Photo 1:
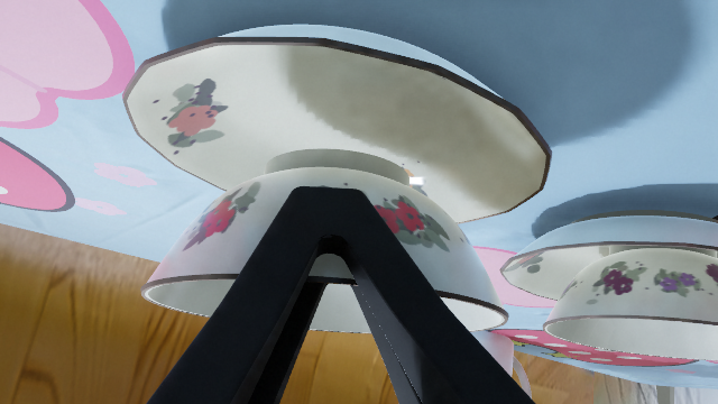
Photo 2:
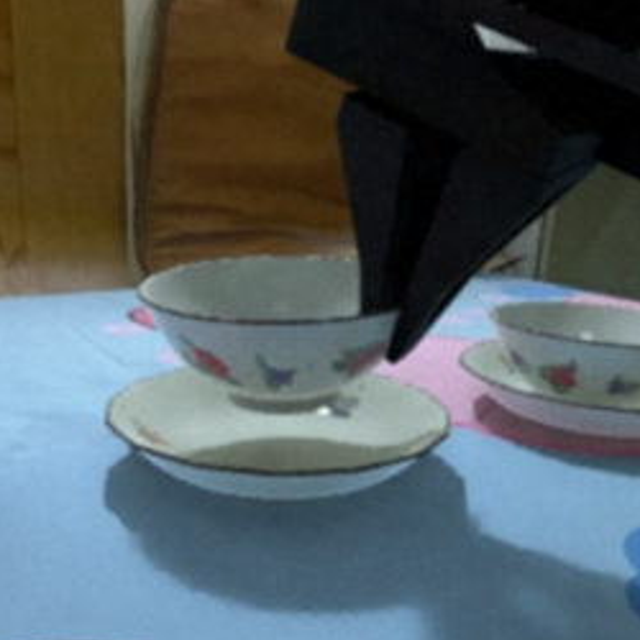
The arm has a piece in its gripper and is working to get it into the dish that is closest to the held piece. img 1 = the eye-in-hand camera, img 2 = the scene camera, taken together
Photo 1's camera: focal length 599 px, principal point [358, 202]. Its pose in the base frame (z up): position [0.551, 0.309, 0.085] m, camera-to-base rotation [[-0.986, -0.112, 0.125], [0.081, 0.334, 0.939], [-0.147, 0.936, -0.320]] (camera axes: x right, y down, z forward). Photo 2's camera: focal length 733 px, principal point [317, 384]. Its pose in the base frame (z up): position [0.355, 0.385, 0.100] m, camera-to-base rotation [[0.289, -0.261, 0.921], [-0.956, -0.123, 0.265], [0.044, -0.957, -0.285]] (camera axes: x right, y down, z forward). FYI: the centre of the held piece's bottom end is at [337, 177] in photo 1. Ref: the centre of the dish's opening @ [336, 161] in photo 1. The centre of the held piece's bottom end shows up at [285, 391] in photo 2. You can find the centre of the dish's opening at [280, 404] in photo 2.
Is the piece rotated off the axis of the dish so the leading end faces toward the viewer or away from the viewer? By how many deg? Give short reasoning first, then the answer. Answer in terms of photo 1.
If it were straight, the piece would be seen about 69° from end-on
It's seen about 70° from end-on
Its back end leans 70 - 69 = 1° away from the viewer, so its leading end points toward the viewer
Final answer: toward, 1 degree
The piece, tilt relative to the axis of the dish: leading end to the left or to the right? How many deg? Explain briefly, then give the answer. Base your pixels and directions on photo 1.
Leading end at [337, 177]
30 mm back along its center line: [328, 285]
If it were straight, that would be at [318, 284]
The difference has a component of 9.8 px to the right
At about 3.87 px/mm, that's 9.8 / 3.87 = 2.5 mm
Its back end leans asin(2.5 / 30) = 5° that way, so its leading end points to the left
Final answer: left, 5 degrees
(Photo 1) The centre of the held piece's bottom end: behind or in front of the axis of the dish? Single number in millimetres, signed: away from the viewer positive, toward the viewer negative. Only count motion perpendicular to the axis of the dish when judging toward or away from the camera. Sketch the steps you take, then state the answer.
Photo 1: leading end at [337, 177], dish at [336, 161]
Photo 2: leading end at [285, 391], dish at [280, 404]
Let g be the gap along the axis, d the offset away from photo 1's camera, and s the offset to the right in photo 1
s ≈ 1.0 mm
In photo 1 it looks 4.2 mm out along the axis: 0.93 g + 0.38 d = 4.2
In photo 2 it looks 1.4 mm across the axis (right is positive): -0.87 d - 0.49 s = 1.4
Solving: g = 5.4 mm, d = -2.2 mm
Final answer: -2.2
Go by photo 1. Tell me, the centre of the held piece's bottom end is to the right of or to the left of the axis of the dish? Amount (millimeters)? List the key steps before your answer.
Leading end at [337, 177], dish at [336, 161]
Gap along the axis ≈ 5.4 mm
Pushed straight in, it lands at [340, 159]
Its miss has a component of 3.6 px to the right
Scale that way ≈ 3.59 px/mm
Offset = 3.6 / 3.59 = 1.0 mm
Final answer: right, 1.0 mm
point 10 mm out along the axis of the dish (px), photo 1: [330, 195]
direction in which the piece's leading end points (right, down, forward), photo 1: [0.06, -0.95, 0.31]
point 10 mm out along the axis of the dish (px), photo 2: [281, 376]
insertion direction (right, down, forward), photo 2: [-0.04, 0.96, 0.29]
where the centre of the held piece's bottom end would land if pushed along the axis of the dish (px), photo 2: [284, 406]
